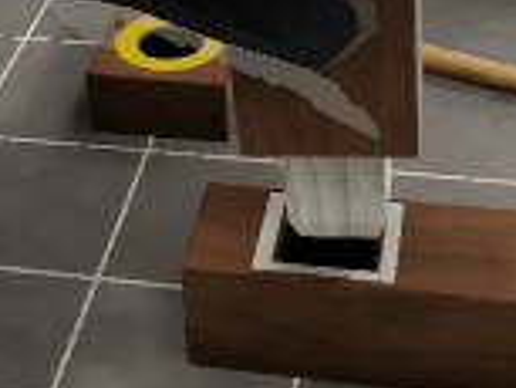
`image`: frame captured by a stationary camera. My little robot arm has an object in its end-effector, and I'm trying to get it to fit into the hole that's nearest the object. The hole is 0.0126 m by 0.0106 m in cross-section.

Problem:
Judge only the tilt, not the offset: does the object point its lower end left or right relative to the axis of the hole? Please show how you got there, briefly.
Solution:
Lower end at (342, 217)
20 mm back along its center line: (332, 84)
If it were straight, that would be at (346, 84)
The difference has a component of 13.5 px left
At about 8.72 px/mm, that's 13.5 / 8.72 = 1.5 mm
Its top leans asin(1.5 / 20) = 4° that way, so its lower end points right
Answer: Right
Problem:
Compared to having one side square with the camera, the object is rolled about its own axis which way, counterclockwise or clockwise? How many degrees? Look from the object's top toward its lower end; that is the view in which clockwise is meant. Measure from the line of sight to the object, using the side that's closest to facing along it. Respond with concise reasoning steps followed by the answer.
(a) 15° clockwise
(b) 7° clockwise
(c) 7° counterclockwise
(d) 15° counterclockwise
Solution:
Across its lower end, its midline runs from (300, 216) to (384, 218)
Square to the camera, that would run from (299, 220) to (384, 214)
So it's rolled about 7° clockwise
Answer: b
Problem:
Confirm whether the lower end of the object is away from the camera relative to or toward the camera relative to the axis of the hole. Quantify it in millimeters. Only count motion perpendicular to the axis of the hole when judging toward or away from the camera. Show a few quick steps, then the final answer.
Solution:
Lower end at (342, 217), hole at (329, 235)
Gap along the axis ≈ 6.0 mm
Pushed straight in, it lands at (340, 253)
Its miss has a component of 18.0 px toward the camera
Scale that way ≈ 5.08 px/mm
Offset = 18.0 / 5.08 = 3.5 mm
Answer: 3.5 mm toward
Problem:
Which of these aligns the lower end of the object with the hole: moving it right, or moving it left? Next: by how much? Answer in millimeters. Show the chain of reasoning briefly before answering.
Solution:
Lower end at (342, 217), hole at (329, 235)
Gap along the axis ≈ 6.0 mm
Pushed straight in, it lands at (340, 253)
Its miss has a component of 11.7 px right
Scale that way ≈ 7.77 px/mm
Offset = 11.7 / 7.77 = 1.5 mm
Answer: 1.5 mm left
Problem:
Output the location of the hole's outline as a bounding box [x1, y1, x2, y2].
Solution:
[272, 203, 384, 269]
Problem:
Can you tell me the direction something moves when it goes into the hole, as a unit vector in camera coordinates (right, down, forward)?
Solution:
[0.04, 0.79, 0.62]
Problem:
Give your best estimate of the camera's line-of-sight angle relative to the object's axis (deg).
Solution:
50
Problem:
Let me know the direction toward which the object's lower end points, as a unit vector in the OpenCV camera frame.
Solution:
[0.12, 0.79, 0.61]
